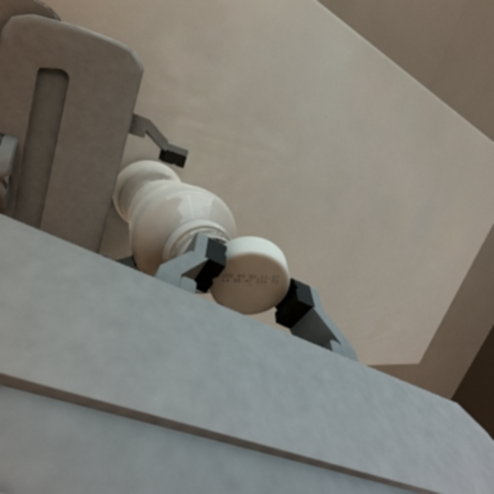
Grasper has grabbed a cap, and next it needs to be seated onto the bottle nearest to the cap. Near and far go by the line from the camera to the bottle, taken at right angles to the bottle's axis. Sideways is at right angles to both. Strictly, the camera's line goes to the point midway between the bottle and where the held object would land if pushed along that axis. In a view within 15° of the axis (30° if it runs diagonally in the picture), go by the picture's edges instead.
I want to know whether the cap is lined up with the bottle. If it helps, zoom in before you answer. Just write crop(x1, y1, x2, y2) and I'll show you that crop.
crop(130, 150, 340, 360)
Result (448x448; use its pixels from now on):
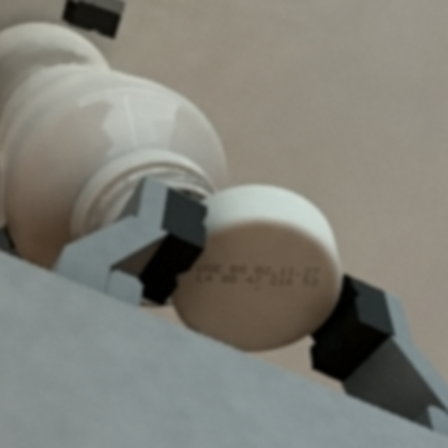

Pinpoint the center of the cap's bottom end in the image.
[252, 256]

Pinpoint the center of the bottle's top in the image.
[168, 248]

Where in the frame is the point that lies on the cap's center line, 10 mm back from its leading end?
[255, 282]

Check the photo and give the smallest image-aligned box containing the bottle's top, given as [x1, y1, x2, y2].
[102, 185, 230, 309]

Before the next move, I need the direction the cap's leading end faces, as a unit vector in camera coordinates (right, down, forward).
[-0.06, -0.52, 0.86]

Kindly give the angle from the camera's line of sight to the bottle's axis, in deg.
31.7°

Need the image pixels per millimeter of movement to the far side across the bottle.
3.5

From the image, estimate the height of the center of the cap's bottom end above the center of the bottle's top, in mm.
16 mm

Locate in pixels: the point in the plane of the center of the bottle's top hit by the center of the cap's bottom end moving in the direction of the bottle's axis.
[224, 230]

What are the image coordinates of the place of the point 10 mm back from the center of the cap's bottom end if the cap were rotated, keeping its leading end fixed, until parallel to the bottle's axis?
[272, 274]

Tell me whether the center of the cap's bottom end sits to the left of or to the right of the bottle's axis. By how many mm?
right, 13 mm

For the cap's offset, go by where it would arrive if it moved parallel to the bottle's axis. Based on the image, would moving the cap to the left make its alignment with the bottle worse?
No
